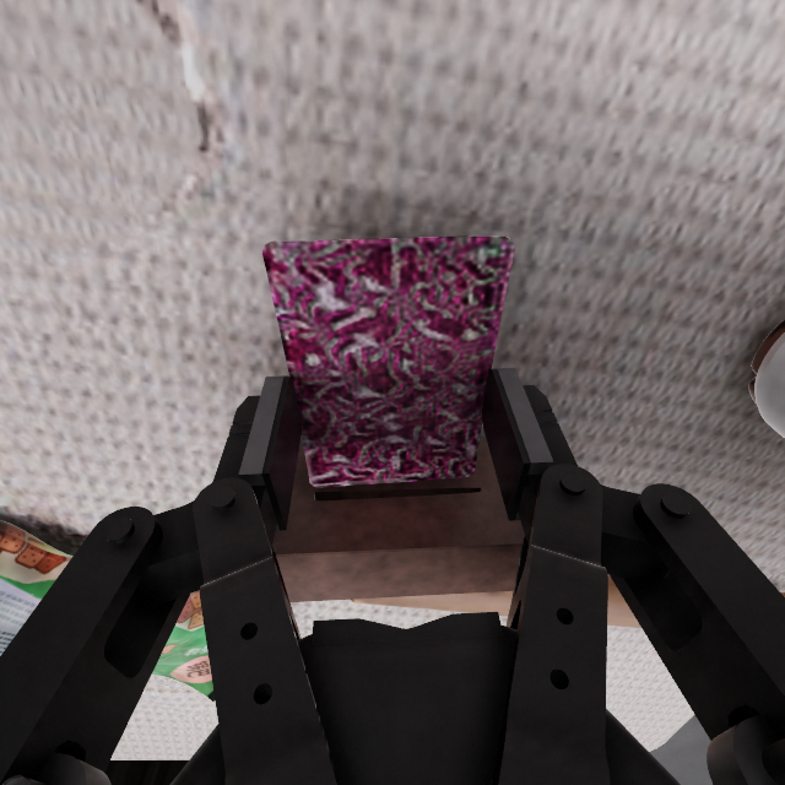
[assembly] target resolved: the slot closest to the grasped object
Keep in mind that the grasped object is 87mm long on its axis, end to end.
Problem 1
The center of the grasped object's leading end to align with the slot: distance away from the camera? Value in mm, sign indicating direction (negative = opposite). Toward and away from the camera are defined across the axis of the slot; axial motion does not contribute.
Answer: 0

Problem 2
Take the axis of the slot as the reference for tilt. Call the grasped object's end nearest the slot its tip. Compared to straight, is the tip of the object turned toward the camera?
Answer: No

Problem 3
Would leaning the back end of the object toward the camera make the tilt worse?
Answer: Yes

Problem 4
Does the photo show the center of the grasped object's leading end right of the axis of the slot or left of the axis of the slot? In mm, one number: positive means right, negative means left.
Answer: -2

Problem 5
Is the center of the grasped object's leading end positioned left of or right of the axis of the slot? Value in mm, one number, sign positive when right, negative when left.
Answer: -2
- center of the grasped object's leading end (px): (393, 482)
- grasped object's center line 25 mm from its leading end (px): (392, 432)
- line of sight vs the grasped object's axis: 37.5 degrees
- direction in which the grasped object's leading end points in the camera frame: [0.01, 0.75, 0.66]
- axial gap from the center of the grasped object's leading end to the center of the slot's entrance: 6 mm
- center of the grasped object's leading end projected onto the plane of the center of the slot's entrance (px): (392, 494)
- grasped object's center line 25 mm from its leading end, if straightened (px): (395, 424)
